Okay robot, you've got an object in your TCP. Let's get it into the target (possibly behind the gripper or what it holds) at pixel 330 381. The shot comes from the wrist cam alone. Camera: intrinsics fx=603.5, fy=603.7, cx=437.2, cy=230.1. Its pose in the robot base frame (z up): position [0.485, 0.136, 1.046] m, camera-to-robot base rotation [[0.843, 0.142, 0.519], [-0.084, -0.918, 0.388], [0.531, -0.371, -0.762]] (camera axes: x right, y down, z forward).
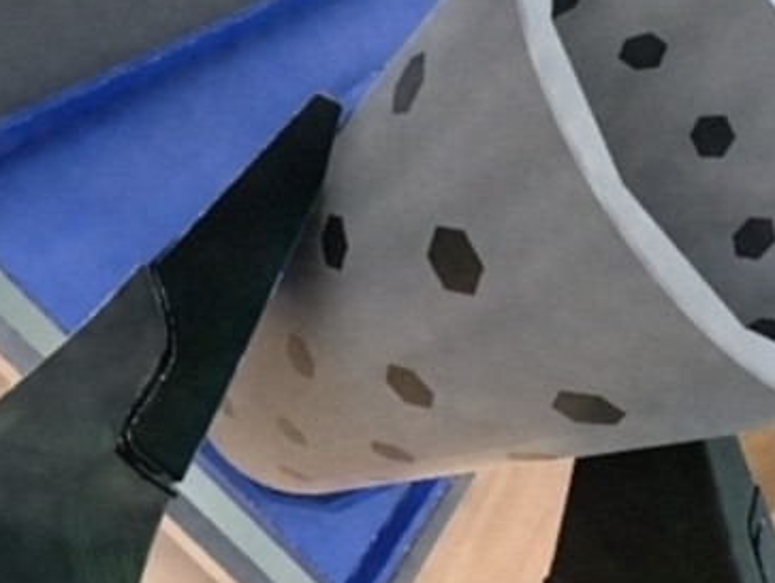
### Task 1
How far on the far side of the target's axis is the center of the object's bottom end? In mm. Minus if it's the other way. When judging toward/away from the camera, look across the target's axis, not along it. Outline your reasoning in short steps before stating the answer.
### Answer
Leading end at [317, 357], target at [330, 381]
Gap along the axis ≈ 29.7 mm
Pushed straight in, it lands at [275, 380]
Its miss has a component of 49.7 px to the near side
Scale that way ≈ 3.5 px/mm
Offset = 49.7 / 3.5 = 14.2 mm
So: -14.2
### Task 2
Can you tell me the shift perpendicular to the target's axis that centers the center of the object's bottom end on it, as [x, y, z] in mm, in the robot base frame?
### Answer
[15.8, -0.1, 0.0]
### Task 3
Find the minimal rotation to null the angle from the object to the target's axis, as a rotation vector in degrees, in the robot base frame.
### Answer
[1, 0, 0]
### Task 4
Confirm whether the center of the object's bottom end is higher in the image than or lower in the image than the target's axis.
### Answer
higher
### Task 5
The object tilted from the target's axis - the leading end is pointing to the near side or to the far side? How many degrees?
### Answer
near side, 1°
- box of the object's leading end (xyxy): [184, 240, 424, 493]
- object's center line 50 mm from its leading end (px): [432, 290]
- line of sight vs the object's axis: 26°
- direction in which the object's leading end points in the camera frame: [-0.54, 0.38, 0.75]
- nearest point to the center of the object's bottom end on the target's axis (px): [378, 359]
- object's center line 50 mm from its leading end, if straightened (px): [430, 294]
